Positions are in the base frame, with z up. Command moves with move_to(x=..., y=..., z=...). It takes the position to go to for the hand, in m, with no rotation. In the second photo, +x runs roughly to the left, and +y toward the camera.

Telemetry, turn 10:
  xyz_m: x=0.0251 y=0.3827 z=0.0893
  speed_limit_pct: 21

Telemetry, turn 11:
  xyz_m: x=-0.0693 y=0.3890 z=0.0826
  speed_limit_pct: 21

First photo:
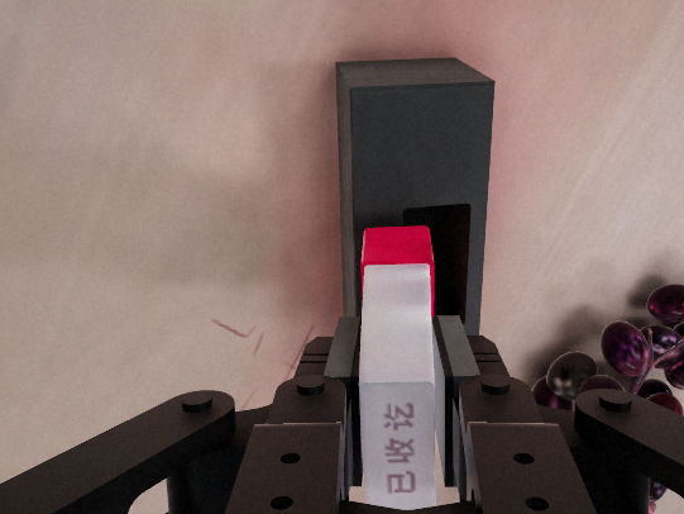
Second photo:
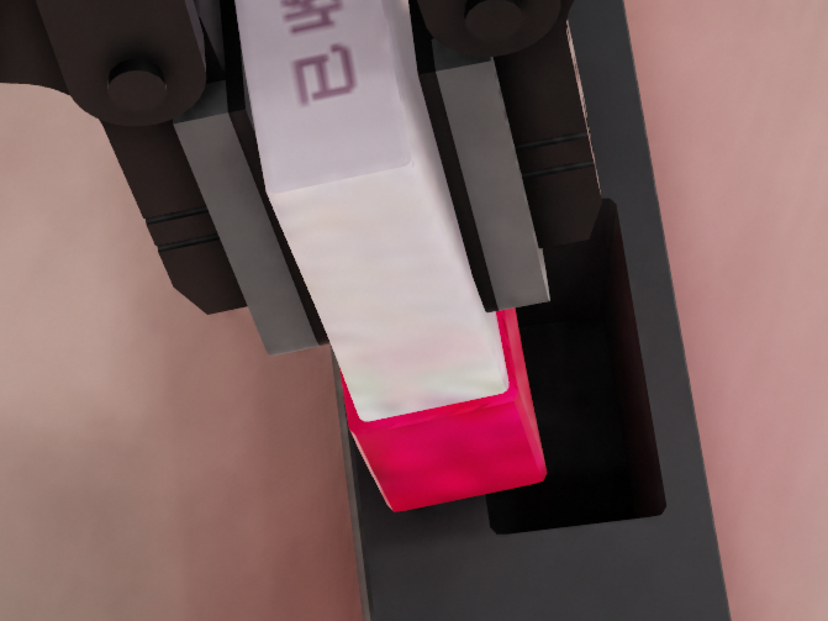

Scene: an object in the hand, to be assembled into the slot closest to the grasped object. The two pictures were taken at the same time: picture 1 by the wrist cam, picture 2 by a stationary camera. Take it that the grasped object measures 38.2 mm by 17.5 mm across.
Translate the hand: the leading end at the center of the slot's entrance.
move_to(x=-0.0820, y=0.3885, z=0.0738)
